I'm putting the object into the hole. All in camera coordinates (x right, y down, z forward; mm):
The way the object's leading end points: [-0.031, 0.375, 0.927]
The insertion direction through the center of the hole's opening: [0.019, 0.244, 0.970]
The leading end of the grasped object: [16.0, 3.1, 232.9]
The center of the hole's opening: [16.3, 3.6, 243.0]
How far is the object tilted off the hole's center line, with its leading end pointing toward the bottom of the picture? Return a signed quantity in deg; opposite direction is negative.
8
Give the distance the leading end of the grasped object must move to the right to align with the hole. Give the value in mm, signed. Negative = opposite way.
0.2
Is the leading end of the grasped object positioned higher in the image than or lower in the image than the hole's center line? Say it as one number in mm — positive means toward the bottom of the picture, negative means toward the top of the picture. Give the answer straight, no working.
2.0
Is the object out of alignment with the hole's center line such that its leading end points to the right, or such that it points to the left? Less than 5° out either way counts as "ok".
ok
